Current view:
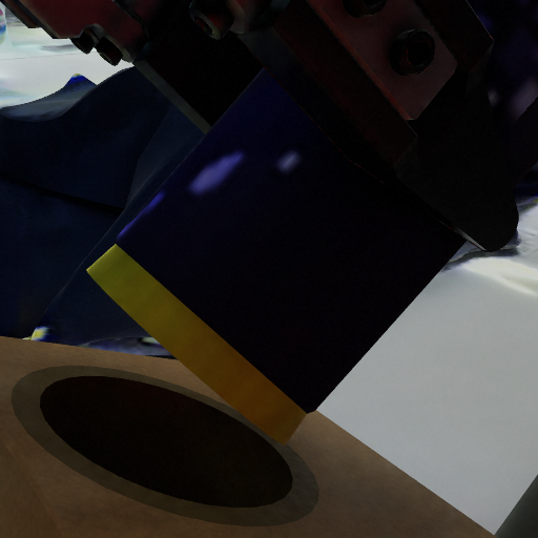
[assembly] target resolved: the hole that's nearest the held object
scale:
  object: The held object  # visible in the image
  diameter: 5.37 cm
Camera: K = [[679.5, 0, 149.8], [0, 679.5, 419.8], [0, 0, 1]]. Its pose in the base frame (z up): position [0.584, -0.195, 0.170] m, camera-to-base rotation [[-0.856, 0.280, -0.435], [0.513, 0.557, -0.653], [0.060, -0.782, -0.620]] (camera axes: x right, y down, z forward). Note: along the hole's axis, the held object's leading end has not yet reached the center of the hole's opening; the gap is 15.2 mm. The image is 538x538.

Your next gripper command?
Swing the held object's back end 22° left and 12° towards the camera, pivoting on its leading end. Move the held object 0.18 cm right and 0.52 cm towards the camera. Then guide it straight in.

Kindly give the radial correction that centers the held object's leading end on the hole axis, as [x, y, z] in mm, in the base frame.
[2.0, 5.0, 1.3]

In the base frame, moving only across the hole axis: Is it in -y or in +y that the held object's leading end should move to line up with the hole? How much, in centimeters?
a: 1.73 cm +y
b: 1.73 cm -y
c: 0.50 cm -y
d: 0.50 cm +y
d

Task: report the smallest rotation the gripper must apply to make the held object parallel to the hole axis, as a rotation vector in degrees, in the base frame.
[6, 23, 5]

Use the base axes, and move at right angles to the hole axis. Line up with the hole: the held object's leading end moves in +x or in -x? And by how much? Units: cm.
0.20 cm +x

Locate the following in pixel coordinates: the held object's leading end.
(186, 357)

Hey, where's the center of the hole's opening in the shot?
(168, 433)

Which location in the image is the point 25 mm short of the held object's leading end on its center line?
(269, 263)

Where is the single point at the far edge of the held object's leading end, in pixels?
(183, 345)

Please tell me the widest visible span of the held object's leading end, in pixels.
264

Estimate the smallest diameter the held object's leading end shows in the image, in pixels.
15

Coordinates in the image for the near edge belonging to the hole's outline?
(149, 489)

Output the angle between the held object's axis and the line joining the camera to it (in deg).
87

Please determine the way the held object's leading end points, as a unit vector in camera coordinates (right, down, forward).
[-0.66, 0.74, 0.16]

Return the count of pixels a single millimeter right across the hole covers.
4.8

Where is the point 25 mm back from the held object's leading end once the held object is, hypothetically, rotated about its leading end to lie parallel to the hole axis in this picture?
(229, 239)

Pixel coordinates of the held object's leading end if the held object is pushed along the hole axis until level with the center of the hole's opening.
(163, 421)
